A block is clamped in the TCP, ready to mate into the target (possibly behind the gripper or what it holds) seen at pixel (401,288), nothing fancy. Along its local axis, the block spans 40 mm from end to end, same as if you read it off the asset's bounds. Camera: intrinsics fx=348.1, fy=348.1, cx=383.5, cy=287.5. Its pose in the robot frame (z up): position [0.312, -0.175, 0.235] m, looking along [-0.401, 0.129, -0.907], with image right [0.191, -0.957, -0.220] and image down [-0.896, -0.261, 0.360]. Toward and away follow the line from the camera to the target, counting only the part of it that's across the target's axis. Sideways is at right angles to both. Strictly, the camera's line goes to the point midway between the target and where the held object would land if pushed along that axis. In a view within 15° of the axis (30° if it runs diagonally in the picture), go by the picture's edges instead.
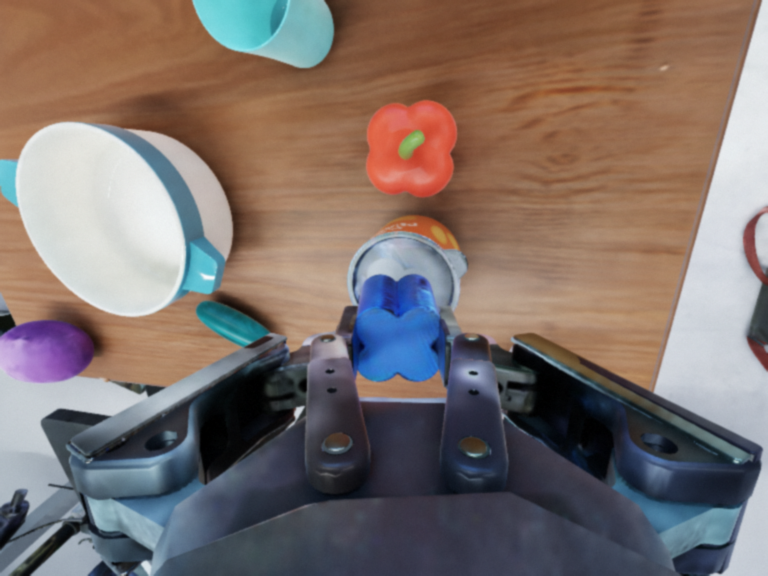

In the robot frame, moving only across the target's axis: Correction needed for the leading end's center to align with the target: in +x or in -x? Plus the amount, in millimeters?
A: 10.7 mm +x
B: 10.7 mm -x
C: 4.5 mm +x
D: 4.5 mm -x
C

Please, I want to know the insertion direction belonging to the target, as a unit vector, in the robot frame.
[0.00, 0.00, -1.00]

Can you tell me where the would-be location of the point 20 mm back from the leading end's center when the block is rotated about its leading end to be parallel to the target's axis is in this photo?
[388, 323]

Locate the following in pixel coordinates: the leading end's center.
[396, 306]

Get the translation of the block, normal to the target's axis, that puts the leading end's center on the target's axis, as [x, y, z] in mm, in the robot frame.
[4.5, 0.9, 0.0]

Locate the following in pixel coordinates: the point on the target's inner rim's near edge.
[422, 242]

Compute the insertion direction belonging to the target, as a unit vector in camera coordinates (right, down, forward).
[0.22, -0.36, 0.91]

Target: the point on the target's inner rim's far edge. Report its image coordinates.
[382, 328]

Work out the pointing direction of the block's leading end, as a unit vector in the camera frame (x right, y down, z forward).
[0.02, -0.38, 0.92]

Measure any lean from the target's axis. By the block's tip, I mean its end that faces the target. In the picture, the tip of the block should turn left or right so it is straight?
right

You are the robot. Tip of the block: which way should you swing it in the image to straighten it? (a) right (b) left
a

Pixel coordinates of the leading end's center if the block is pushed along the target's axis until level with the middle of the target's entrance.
[401, 295]

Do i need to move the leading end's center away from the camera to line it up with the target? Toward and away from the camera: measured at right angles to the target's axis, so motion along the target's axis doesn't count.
No

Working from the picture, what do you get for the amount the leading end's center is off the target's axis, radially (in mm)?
4.6
